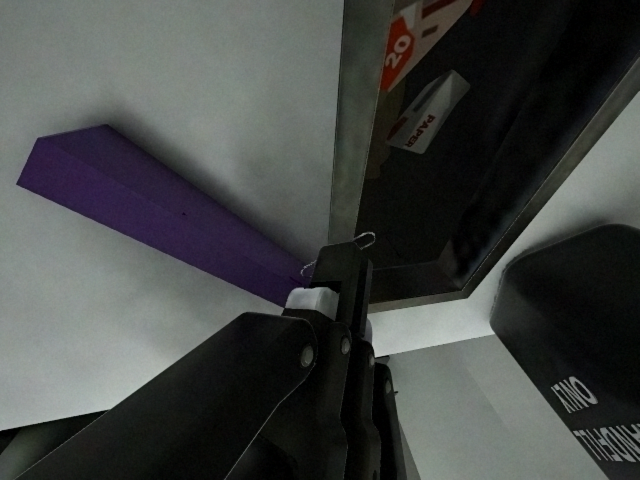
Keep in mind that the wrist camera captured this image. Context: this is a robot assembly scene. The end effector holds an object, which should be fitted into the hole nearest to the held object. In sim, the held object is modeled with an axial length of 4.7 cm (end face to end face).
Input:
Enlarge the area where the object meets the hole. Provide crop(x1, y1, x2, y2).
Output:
crop(230, 230, 330, 330)
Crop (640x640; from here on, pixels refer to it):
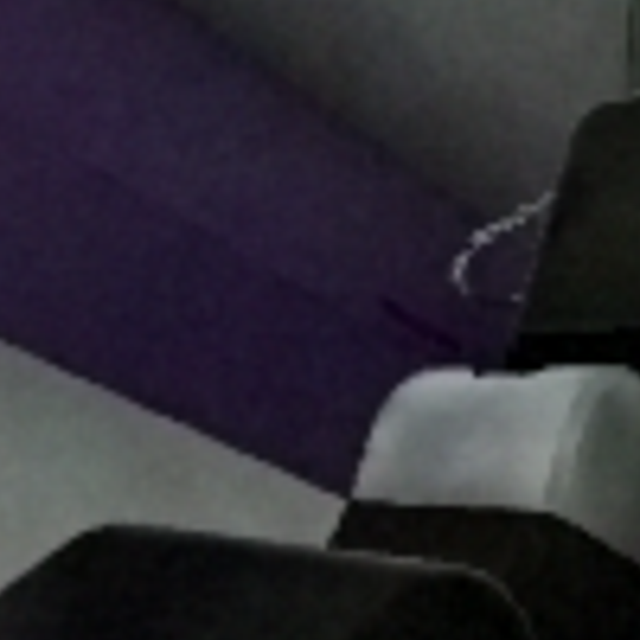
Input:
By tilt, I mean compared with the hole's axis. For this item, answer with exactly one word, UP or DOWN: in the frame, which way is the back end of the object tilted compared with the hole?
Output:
DOWN
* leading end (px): x=462, y=294
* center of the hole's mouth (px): x=424, y=329
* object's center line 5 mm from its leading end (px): x=507, y=270
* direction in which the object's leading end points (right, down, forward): [-0.83, 0.49, 0.28]
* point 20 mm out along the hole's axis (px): x=587, y=213
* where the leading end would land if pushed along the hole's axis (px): x=410, y=331
